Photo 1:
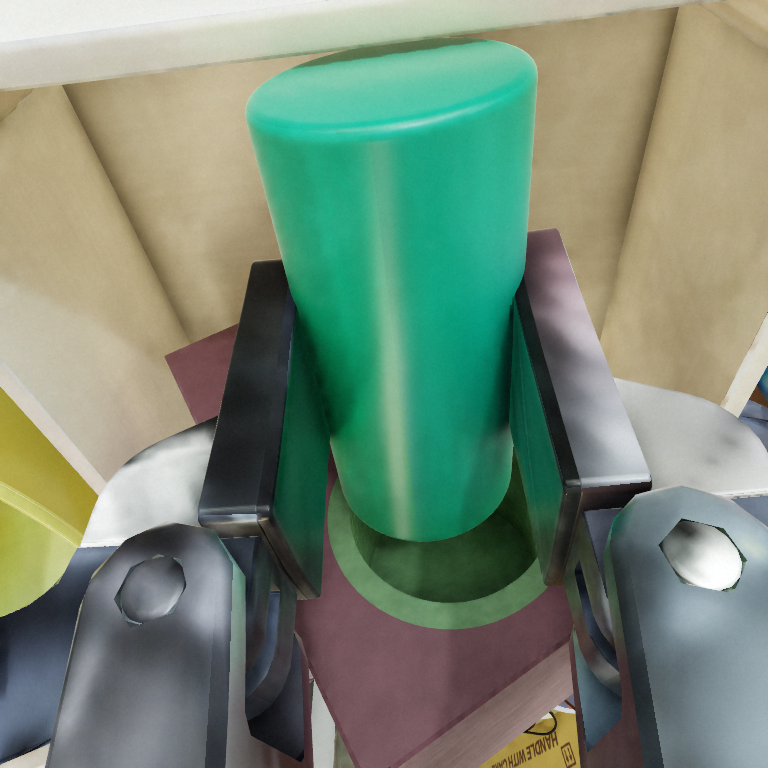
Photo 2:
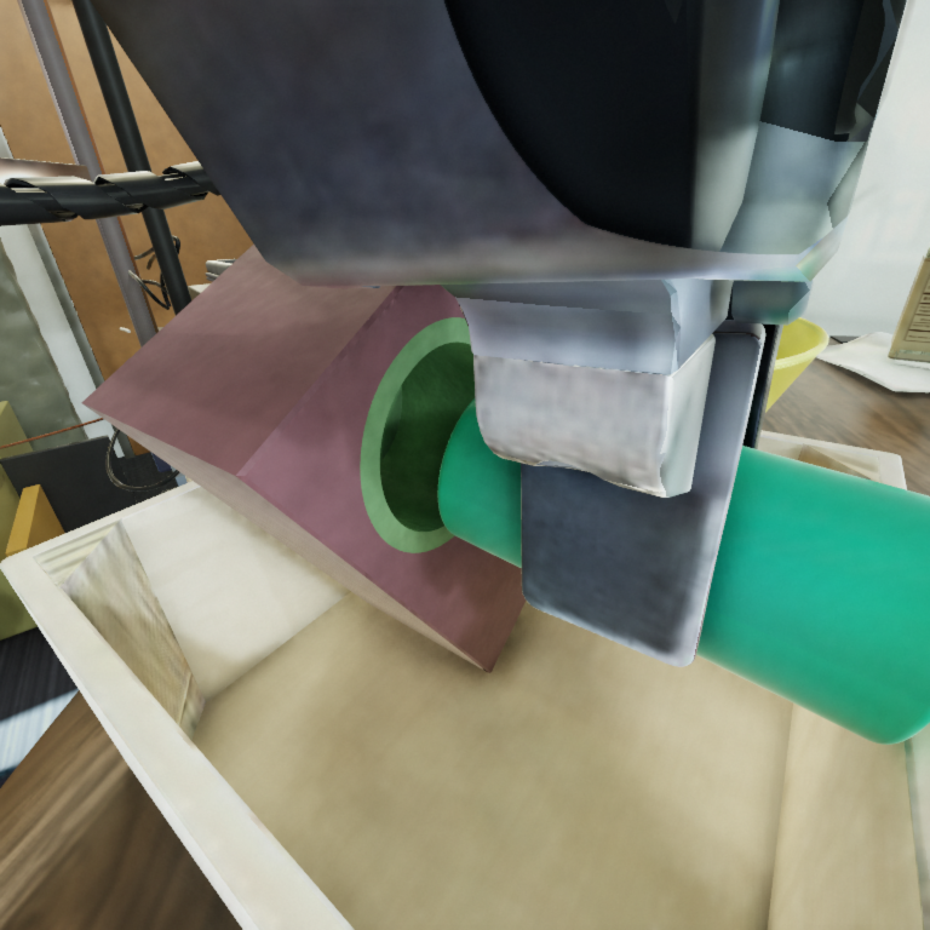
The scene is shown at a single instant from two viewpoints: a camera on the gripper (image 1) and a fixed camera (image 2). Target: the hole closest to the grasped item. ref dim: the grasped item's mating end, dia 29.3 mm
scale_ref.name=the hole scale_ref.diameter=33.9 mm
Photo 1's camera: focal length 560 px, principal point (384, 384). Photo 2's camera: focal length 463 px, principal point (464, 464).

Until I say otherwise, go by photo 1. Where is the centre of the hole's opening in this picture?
(447, 504)
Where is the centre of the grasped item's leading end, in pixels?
(424, 469)
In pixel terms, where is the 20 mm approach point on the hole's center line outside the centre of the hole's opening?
(443, 432)
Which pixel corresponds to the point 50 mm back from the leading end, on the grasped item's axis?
(388, 184)
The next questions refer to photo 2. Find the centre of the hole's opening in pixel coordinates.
(449, 440)
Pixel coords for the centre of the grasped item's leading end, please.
(483, 460)
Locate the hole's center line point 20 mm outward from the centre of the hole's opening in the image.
(551, 468)
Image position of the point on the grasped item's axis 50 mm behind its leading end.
(811, 576)
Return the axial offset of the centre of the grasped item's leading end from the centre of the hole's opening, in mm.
5.0 mm
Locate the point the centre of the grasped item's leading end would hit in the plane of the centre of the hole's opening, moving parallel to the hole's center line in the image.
(461, 453)
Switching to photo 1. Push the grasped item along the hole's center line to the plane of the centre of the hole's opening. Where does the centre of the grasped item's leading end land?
(426, 485)
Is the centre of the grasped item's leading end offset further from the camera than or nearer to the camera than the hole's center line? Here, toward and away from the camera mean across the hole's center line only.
Further
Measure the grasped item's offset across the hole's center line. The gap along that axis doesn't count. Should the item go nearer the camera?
Yes
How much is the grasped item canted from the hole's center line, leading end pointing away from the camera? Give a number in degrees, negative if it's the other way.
-4
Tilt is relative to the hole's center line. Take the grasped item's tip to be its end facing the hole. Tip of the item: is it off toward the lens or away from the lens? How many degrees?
Toward the lens, 4°
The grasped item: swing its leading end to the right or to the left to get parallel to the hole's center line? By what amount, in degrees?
Left, 1 deg
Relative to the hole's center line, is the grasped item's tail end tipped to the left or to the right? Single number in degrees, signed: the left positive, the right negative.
1
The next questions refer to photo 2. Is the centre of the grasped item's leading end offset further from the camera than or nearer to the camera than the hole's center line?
Further
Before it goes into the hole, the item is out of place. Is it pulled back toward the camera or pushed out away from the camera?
Pushed out
